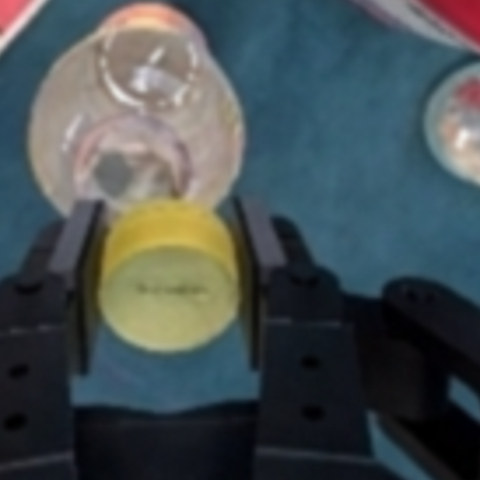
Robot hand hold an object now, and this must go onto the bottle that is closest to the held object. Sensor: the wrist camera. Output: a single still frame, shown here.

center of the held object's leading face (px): (169,251)
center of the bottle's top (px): (128,191)
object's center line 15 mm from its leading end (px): (169,295)
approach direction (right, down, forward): [-0.04, -0.20, 0.98]
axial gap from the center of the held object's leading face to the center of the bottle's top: 5.3 mm
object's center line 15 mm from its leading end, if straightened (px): (169,281)
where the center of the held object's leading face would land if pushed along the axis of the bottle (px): (169,241)

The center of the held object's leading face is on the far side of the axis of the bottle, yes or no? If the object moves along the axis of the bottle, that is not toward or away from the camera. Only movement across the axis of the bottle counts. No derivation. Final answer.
yes

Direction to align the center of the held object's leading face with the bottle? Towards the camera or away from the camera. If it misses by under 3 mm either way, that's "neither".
towards

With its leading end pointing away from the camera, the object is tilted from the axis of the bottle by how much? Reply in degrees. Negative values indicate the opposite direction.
-13

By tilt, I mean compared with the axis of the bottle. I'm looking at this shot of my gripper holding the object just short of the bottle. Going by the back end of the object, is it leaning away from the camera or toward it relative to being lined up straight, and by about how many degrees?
Away from the camera, 13°
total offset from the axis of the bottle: 16.2 mm
